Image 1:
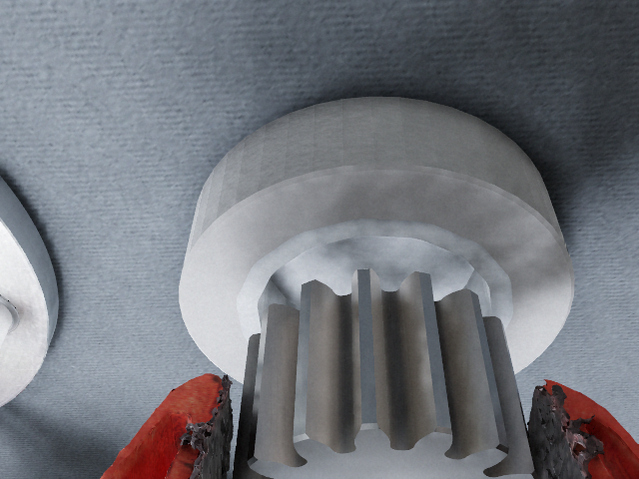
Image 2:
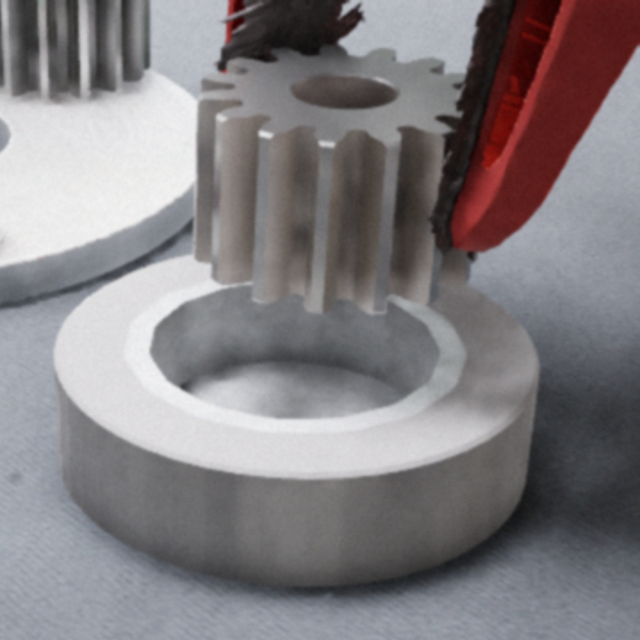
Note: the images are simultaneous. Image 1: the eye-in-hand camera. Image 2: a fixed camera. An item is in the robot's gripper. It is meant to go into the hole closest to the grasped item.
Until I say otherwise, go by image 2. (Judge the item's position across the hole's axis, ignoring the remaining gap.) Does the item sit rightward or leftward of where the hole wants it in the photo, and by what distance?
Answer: Rightward, 5.3 mm

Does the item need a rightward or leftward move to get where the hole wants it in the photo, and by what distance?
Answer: Leftward, 5.3 mm

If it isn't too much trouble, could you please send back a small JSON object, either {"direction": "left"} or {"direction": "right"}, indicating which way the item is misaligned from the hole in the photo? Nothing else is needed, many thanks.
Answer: {"direction": "right"}

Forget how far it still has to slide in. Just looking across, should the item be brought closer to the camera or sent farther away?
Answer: closer

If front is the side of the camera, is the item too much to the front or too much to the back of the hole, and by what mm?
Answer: Too much to the back, 5.3 mm.
